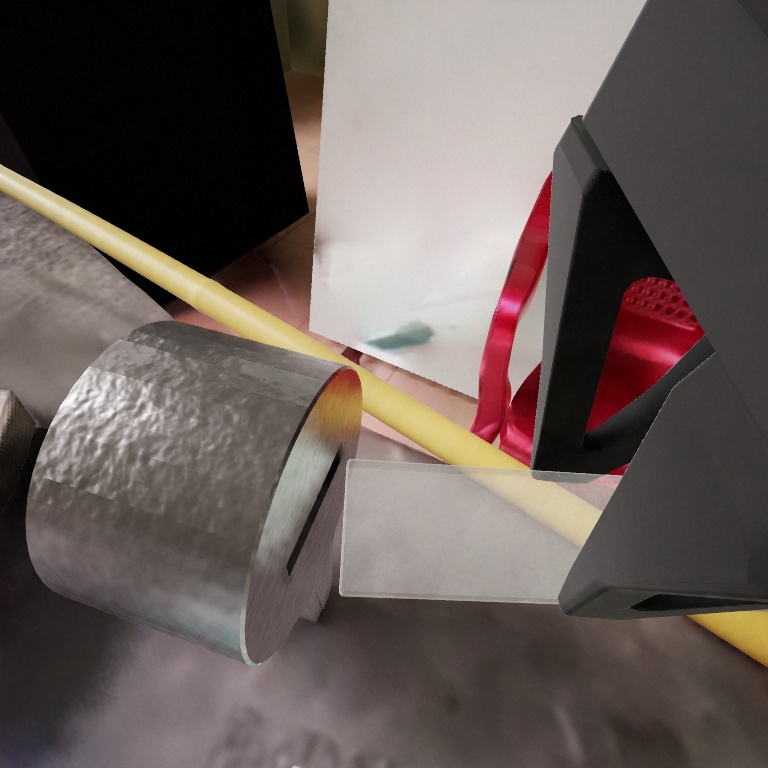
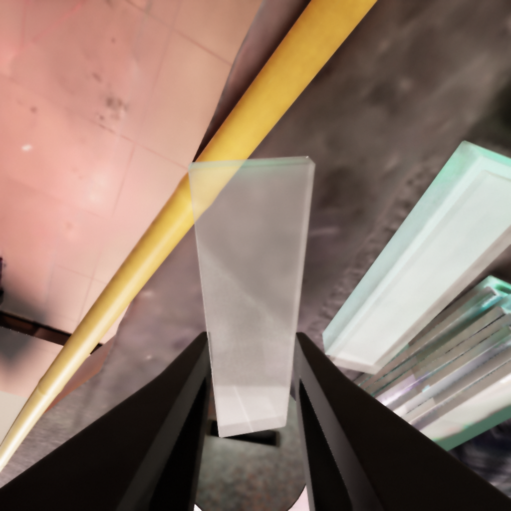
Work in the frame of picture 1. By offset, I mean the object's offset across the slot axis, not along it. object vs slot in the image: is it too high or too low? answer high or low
low
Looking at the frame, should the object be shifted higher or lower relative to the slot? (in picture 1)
Higher
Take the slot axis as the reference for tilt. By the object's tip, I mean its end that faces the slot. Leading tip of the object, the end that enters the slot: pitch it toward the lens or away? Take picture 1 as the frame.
Away
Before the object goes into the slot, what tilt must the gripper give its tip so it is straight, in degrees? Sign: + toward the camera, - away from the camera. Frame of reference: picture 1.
-11.7°
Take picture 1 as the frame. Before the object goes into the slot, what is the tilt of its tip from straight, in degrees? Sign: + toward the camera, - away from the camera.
+11.7°
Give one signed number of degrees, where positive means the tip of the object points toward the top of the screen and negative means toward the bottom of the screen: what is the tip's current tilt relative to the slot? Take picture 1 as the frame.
-13.9
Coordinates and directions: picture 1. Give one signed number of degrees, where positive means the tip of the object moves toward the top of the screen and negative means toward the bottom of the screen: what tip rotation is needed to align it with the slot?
13.9
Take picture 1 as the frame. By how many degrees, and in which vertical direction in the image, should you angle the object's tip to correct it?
13.9° up
